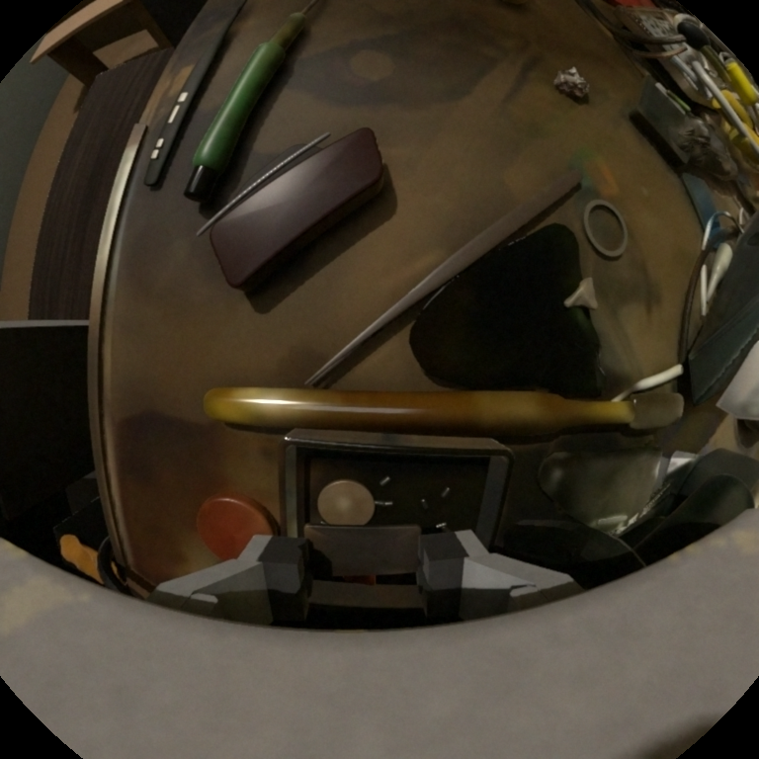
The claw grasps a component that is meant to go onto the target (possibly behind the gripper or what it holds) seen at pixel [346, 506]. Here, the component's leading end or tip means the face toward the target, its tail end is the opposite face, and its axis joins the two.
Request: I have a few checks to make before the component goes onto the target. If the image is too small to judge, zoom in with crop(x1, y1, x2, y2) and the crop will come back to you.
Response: crop(260, 440, 450, 630)
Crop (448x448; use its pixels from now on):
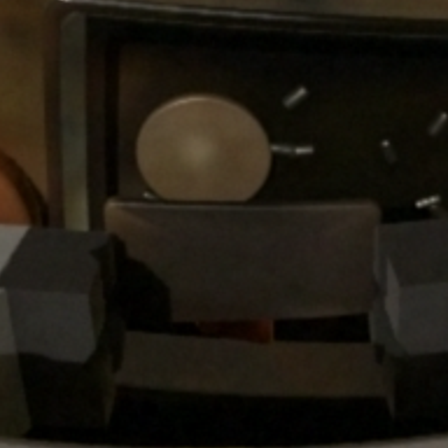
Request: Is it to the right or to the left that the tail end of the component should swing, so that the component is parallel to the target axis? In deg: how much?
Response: left, 1°
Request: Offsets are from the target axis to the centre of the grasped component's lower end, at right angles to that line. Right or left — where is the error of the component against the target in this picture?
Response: Right
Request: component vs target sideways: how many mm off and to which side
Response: 6 mm, right
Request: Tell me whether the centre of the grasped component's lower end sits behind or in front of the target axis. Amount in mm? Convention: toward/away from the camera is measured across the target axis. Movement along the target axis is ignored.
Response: in front, 3 mm
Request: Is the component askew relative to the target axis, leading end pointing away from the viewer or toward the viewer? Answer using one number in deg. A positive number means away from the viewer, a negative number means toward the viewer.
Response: 8
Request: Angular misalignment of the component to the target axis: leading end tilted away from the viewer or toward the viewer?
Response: away
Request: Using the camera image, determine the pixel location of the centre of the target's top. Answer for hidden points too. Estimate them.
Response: (203, 157)
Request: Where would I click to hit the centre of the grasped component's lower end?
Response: (245, 255)
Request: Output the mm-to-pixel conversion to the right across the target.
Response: 6.8
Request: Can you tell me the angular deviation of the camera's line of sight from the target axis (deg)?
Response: 30°
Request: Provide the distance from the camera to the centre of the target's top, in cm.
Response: 11.8 cm
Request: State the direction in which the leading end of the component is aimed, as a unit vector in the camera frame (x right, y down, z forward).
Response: [-0.05, 0.00, 1.00]
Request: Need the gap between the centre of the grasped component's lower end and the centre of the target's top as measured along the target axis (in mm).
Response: 27 mm
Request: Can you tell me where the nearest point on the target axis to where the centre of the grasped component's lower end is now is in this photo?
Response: (190, 269)
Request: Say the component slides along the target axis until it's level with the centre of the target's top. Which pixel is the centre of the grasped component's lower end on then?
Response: (247, 145)
